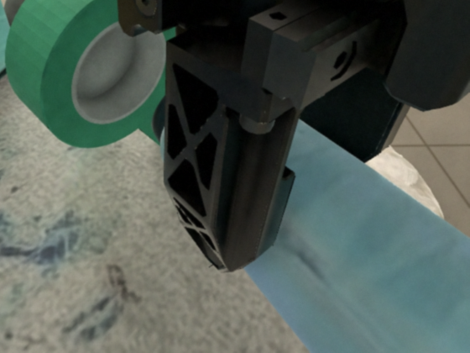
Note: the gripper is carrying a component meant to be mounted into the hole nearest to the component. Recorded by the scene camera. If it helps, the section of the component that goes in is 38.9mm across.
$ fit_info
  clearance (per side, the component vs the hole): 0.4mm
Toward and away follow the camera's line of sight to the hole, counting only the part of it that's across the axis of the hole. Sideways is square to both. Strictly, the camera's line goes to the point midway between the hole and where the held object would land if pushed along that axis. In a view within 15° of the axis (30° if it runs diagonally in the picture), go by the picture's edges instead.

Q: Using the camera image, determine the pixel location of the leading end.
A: (182, 103)
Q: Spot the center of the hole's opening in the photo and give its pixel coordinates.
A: (122, 73)
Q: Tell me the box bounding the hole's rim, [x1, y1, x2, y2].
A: [75, 21, 163, 120]
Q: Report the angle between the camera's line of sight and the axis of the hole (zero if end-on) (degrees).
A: 49
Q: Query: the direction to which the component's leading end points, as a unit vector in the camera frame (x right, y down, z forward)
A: [-0.61, -0.62, 0.49]
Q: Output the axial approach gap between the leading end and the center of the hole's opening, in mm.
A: 23.8
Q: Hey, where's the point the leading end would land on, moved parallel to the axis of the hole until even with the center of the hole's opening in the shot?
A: (138, 72)
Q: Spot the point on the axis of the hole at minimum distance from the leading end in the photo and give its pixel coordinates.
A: (165, 105)
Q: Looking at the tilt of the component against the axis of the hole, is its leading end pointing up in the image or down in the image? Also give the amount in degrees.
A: 7° up
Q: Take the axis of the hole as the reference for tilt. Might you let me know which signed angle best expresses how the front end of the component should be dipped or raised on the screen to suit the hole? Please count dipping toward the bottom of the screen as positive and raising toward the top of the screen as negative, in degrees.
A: +7°
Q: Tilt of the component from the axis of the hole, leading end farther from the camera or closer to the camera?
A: closer
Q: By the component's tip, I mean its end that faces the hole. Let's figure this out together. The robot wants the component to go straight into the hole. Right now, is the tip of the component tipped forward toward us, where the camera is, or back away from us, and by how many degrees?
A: Forward toward us, 6 degrees.
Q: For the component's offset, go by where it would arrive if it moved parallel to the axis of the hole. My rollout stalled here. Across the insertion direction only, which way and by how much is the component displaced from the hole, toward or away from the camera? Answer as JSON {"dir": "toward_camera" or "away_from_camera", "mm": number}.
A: {"dir": "away_from_camera", "mm": 7.2}
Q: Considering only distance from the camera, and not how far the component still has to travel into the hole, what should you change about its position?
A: Move it closer to the camera
